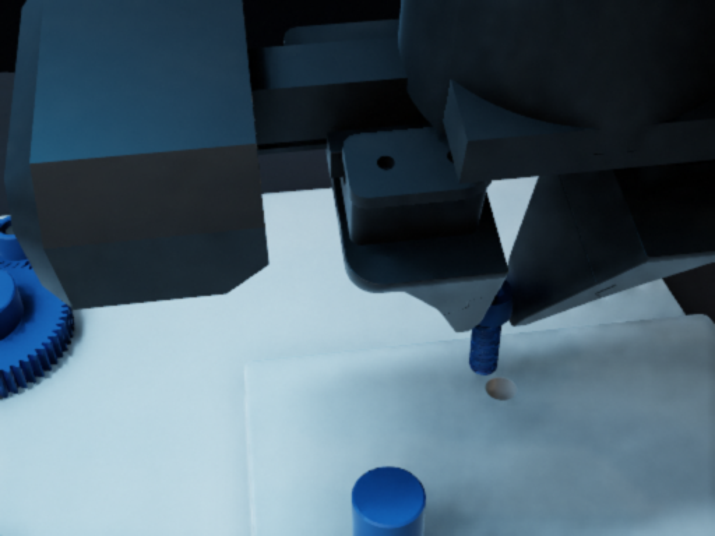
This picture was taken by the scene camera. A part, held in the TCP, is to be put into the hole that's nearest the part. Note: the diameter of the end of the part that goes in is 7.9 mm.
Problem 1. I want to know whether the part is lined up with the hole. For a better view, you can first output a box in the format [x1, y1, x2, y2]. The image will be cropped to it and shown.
[420, 270, 600, 450]
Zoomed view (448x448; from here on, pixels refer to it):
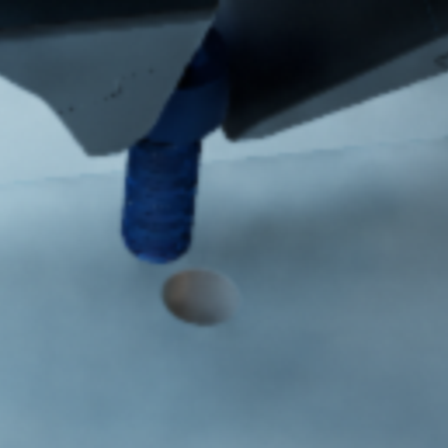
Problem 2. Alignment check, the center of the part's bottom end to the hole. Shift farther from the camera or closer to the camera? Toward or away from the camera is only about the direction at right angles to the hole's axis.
farther
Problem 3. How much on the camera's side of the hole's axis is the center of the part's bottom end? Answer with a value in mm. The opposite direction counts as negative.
6
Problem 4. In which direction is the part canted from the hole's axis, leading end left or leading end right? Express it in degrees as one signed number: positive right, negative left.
1
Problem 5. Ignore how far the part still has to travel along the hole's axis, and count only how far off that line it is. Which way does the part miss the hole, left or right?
left
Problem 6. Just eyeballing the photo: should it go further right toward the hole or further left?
It should go further right.
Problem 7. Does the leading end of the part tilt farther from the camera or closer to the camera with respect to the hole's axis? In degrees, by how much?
farther, 1 degree
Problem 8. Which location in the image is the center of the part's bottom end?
[155, 237]
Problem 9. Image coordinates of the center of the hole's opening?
[201, 295]
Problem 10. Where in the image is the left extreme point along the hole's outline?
[162, 290]
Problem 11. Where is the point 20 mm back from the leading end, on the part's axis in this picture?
[168, 106]
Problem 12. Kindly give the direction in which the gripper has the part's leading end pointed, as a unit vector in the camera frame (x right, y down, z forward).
[0.03, 0.77, 0.63]
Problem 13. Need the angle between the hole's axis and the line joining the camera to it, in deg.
44 degrees
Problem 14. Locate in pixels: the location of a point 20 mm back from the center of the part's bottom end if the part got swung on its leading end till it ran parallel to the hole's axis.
[171, 104]
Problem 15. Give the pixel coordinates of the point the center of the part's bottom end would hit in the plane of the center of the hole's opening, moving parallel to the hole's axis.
[145, 325]
